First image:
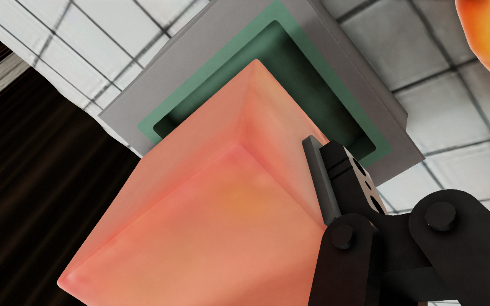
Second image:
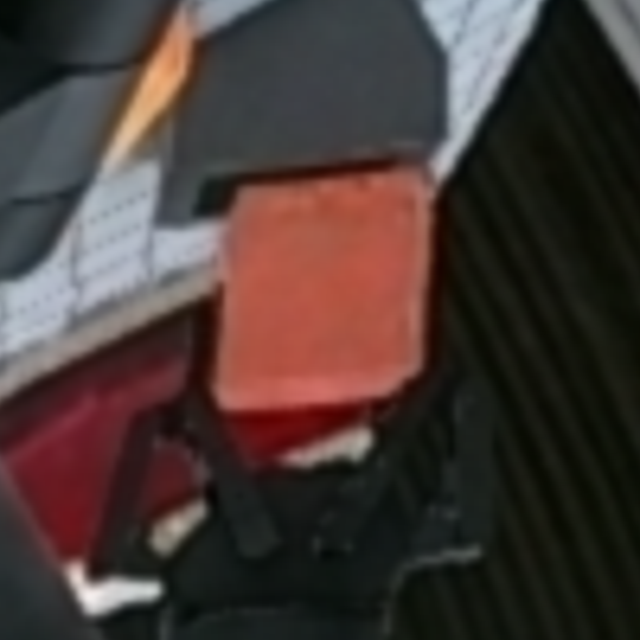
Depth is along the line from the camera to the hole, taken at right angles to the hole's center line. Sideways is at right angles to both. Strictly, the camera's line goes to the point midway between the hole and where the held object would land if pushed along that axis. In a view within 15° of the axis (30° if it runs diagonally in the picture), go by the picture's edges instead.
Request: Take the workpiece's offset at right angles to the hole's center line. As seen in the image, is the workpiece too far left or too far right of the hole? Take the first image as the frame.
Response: Too far left
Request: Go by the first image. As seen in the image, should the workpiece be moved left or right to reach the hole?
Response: Right
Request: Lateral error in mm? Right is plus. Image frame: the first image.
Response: -4.8 mm
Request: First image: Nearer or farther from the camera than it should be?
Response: farther
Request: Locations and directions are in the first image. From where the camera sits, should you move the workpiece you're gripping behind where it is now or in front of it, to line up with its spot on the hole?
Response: In front
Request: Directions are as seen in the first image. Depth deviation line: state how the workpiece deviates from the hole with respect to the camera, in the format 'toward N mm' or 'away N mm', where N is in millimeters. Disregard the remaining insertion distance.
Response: away 12.3 mm
